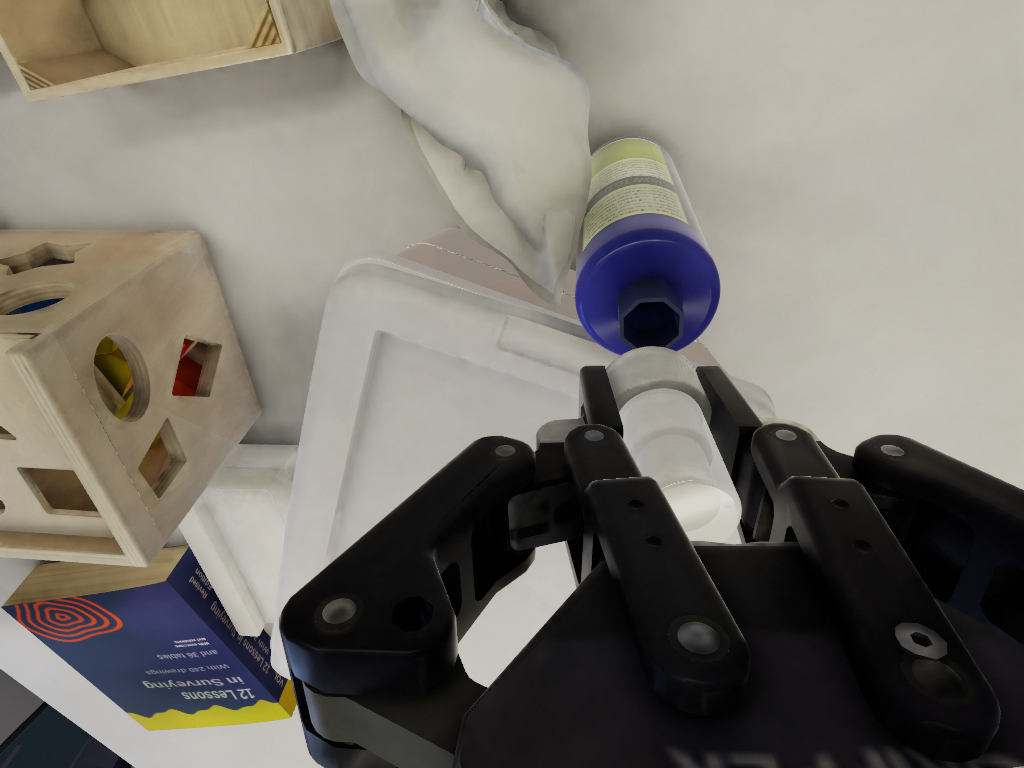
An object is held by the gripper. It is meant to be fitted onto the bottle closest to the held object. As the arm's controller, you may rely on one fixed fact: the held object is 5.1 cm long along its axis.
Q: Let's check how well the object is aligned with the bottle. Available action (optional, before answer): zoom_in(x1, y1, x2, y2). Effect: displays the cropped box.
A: zoom_in(400, 160, 810, 570)
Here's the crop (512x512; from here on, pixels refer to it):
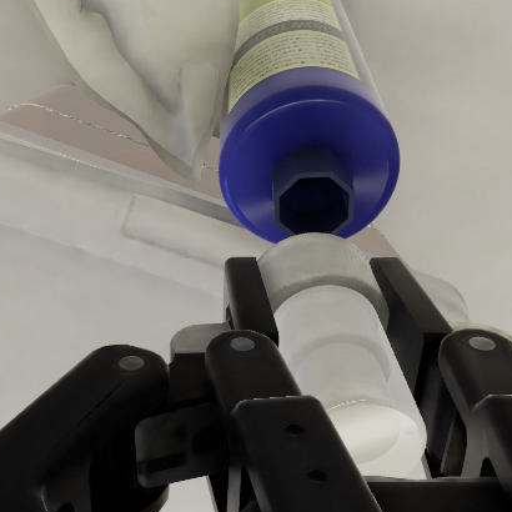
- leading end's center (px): (308, 287)
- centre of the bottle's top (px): (313, 207)
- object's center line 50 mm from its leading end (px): (359, 445)
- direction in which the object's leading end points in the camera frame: [0.02, -0.51, 0.86]
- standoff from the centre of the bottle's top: 37.5 mm
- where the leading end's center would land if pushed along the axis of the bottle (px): (297, 205)
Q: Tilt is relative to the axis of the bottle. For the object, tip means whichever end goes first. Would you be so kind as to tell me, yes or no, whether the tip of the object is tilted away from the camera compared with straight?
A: Yes
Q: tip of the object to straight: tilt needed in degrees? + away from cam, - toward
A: -3°
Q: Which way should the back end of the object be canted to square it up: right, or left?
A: It should be canted left.
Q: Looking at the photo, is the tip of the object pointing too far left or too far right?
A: It's pointing too far left.
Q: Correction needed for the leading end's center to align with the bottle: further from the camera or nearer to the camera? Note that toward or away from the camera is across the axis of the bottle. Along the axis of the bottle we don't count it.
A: further
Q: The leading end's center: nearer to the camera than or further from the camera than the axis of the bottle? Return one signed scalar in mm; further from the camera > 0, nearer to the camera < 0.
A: -1.6
